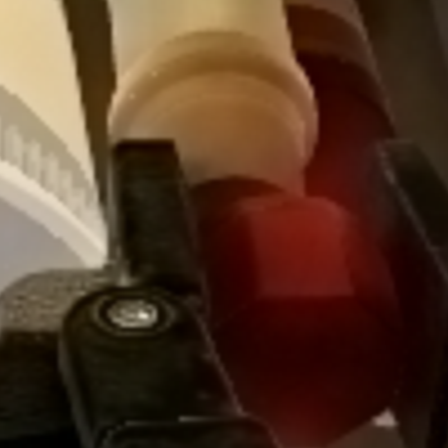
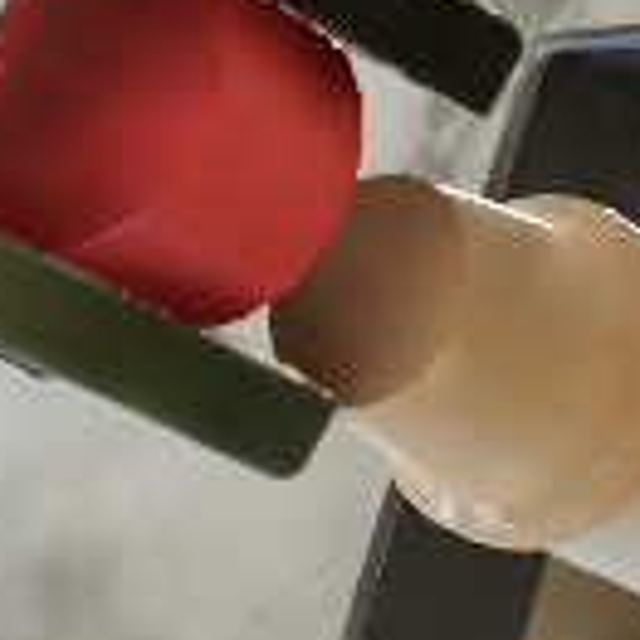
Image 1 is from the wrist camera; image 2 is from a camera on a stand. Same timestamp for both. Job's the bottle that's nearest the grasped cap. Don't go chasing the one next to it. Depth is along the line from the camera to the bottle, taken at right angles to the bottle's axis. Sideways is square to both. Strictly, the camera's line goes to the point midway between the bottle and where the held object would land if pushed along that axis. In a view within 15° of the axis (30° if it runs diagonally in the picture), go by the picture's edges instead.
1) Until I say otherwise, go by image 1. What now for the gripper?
Move the grasped cap 4 mm left and 4 mm farther from the camera. Then guide it straight on.
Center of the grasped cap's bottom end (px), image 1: (273, 278)
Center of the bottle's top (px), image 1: (229, 234)
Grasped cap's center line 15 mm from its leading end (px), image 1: (292, 380)
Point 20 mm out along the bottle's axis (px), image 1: (247, 361)
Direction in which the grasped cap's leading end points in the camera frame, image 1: [0.00, -0.60, 0.80]
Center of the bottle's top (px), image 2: (365, 289)
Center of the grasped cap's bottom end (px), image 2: (227, 169)
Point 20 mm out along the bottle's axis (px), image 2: (182, 200)
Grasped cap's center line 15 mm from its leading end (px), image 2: (81, 93)
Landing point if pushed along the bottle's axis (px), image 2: (339, 225)
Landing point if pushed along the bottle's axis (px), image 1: (260, 201)
